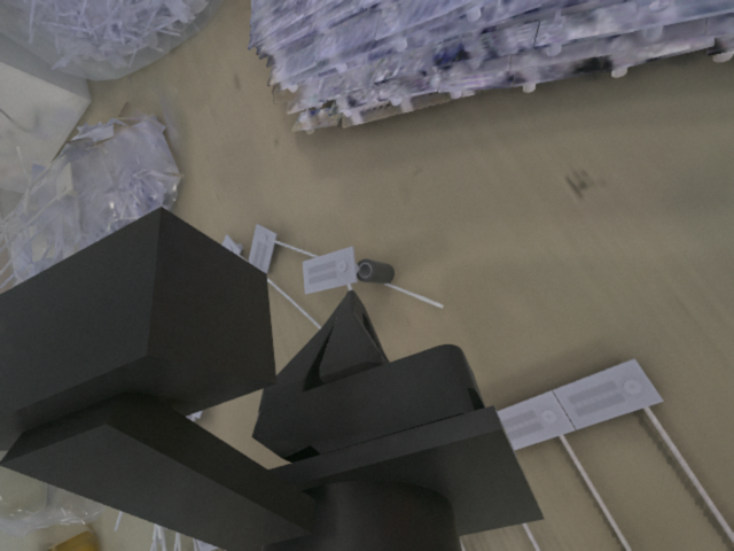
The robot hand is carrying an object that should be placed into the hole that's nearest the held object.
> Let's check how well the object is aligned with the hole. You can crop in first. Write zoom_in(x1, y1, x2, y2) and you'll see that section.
zoom_in(290, 220, 410, 340)
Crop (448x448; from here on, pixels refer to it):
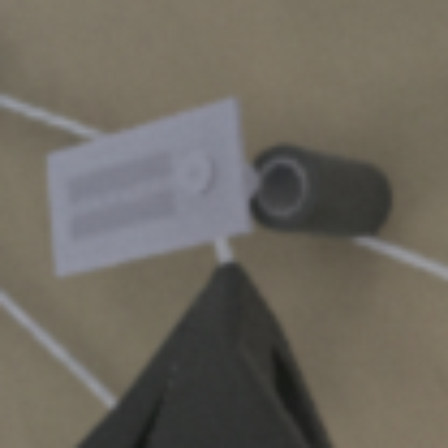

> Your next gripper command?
Swing the object's back end 6° towards the camera, pivoting on its leading end. Then slide it straight in.
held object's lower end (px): [242, 182]
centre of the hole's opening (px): [281, 187]
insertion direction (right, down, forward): [0.48, 0.07, 0.87]
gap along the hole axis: 11.5 mm
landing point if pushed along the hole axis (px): [278, 188]
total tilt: 6°
